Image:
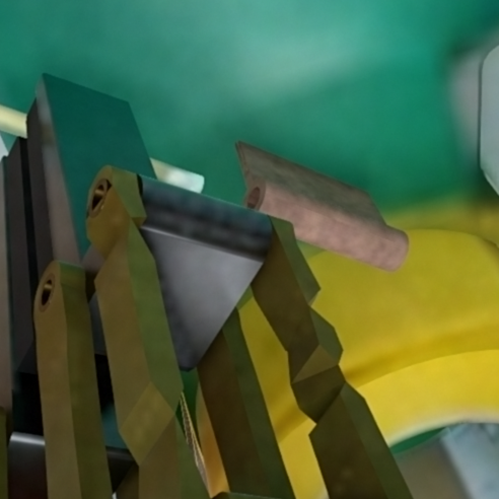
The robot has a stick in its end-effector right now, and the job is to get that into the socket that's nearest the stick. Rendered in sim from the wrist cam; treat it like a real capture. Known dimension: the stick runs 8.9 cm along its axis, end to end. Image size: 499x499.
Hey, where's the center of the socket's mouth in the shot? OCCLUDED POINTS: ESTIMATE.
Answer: (253, 198)
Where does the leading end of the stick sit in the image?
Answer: (198, 186)
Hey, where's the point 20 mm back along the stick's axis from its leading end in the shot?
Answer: (125, 160)
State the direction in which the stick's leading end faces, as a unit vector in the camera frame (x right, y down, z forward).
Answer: [0.85, 0.33, 0.41]
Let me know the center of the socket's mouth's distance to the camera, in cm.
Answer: 22.7 cm
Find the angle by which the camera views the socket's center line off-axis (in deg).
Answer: 65.3
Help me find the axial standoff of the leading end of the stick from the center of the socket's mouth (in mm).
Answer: 14.1
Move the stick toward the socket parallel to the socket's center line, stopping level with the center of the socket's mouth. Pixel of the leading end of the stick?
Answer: (247, 204)
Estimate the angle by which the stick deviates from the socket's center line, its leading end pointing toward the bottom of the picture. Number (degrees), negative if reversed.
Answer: -1.0
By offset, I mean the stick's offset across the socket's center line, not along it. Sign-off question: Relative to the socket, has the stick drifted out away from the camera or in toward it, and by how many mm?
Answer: Out away from the camera, 2.6 mm
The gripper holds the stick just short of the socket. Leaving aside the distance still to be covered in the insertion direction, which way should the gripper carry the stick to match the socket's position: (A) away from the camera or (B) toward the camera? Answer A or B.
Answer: B
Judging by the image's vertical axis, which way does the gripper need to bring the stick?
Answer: Up
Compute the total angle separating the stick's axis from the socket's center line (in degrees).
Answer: 1.0
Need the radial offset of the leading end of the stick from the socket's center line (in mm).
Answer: 3.3
